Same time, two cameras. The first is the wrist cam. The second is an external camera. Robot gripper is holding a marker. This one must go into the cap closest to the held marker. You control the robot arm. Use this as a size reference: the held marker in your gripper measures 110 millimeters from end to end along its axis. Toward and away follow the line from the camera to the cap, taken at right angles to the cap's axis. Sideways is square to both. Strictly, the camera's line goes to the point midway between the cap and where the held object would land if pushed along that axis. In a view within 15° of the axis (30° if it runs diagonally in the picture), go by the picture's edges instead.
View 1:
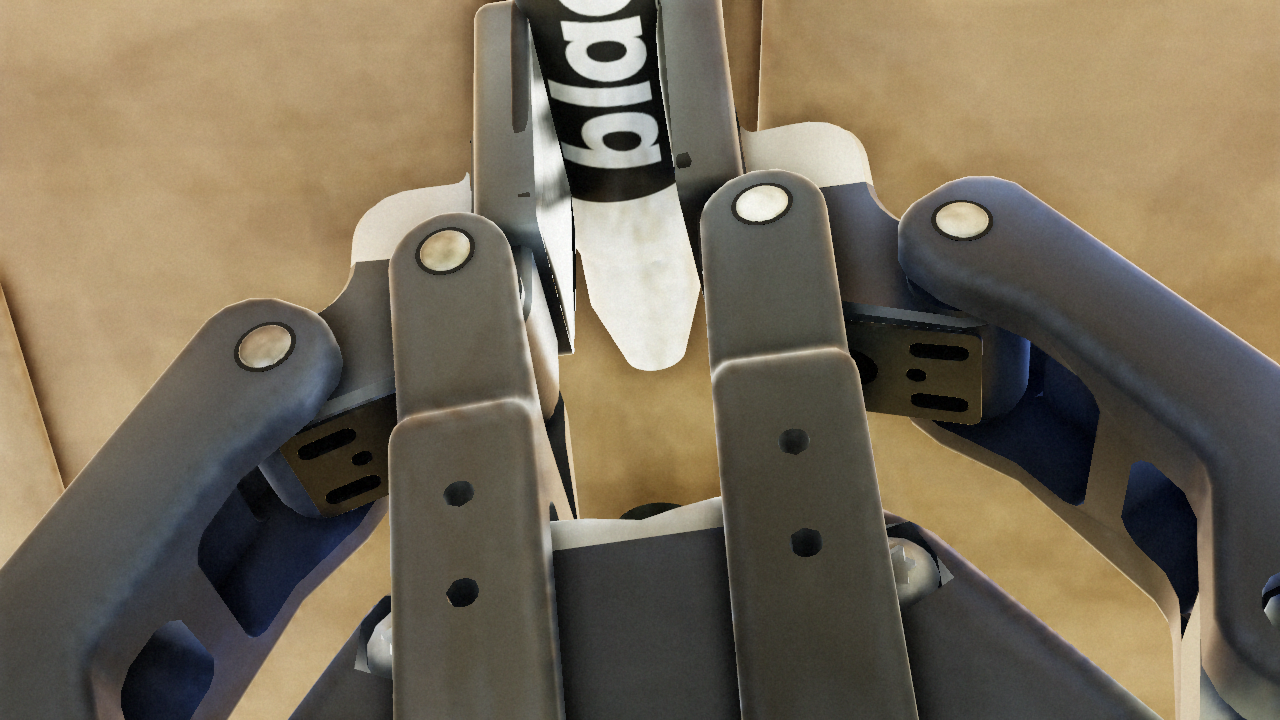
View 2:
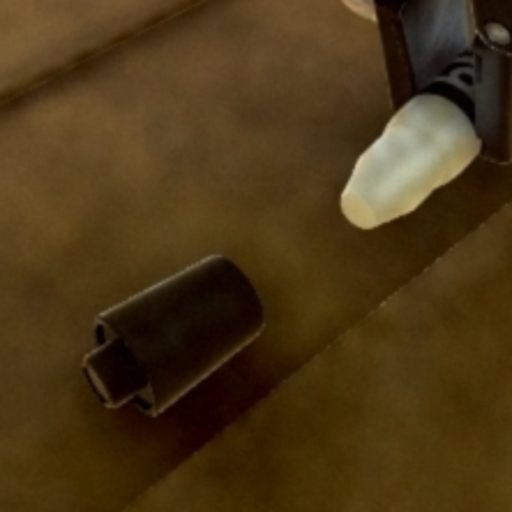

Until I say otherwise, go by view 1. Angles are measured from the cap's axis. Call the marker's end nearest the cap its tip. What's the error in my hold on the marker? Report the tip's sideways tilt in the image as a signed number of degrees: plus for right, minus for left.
10°
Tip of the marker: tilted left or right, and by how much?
Right by 10°
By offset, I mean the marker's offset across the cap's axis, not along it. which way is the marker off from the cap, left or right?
left
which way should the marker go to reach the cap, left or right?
right
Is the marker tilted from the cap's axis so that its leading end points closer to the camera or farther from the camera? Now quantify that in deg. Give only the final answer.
2 deg farther
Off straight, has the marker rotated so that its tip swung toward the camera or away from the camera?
Away from the camera
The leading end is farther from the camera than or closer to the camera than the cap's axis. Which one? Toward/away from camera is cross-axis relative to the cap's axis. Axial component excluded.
Farther
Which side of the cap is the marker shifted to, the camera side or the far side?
The far side, 2 mm.
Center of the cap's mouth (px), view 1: [663, 537]
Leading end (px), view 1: [655, 352]
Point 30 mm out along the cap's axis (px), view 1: [673, 367]
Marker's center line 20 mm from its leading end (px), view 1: [633, 224]
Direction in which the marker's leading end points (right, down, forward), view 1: [0.15, 0.79, 0.59]
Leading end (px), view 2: [357, 211]
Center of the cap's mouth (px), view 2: [235, 294]
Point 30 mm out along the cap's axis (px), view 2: [362, 212]
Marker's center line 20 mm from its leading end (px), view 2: [416, 153]
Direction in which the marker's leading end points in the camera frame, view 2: [-0.62, 0.55, -0.56]
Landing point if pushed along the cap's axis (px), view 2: [227, 295]
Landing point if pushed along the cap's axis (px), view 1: [647, 527]
